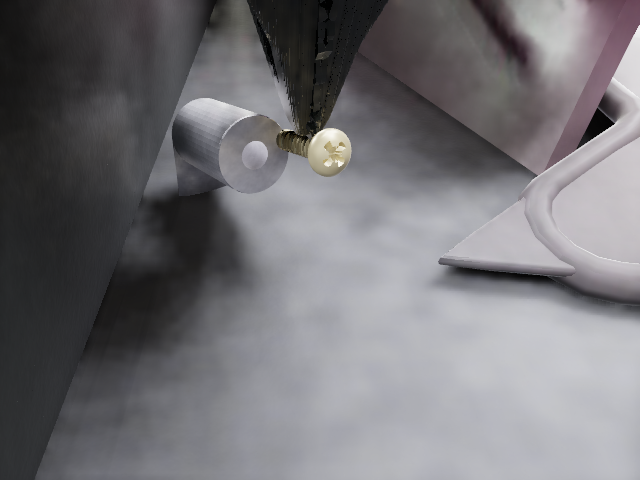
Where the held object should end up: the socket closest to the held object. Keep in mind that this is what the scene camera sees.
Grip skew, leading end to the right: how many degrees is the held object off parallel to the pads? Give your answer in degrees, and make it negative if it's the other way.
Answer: -15
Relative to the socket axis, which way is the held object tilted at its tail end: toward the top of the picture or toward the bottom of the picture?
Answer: Up
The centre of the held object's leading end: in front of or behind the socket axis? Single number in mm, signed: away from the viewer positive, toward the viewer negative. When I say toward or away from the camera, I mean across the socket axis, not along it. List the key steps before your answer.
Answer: Leading end at (285, 139), socket at (255, 155)
Gap along the axis ≈ 0.4 mm
Pushed straight in, it lands at (284, 139)
Its miss has a component of 22.3 px away from the viewer
Scale that way ≈ 3.03 px/mm
Offset = 22.3 / 3.03 = 7.4 mm
=> 7.4
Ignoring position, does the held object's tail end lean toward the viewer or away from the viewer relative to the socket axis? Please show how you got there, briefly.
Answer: If it were straight, the held object would be seen about 33° from end-on
It's seen about 27° from end-on
Its tail end leans 33 - 27 = 6° toward the viewer, so its leading end points away from the viewer
=> Toward
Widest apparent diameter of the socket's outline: 29 px
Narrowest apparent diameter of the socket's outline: 25 px
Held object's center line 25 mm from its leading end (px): (329, 152)
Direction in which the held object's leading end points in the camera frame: [-0.49, -0.28, 0.83]
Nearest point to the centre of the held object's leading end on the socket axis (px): (255, 155)
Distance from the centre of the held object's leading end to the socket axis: 10.3 mm
